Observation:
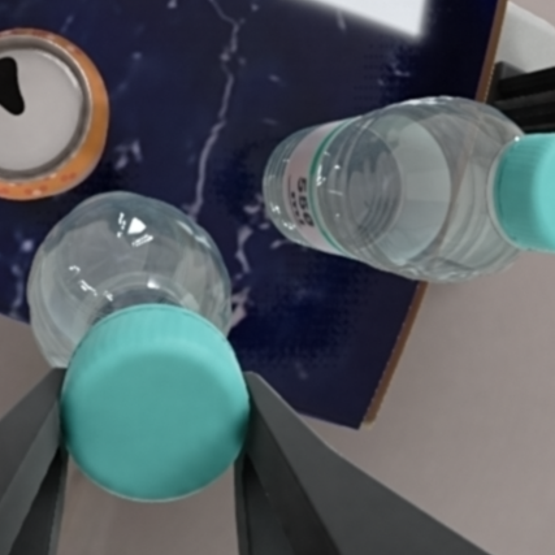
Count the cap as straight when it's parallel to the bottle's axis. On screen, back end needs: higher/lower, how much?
Higher, 4°

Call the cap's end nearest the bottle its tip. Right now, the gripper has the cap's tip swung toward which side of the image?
Right

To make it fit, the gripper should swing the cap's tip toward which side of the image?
Left
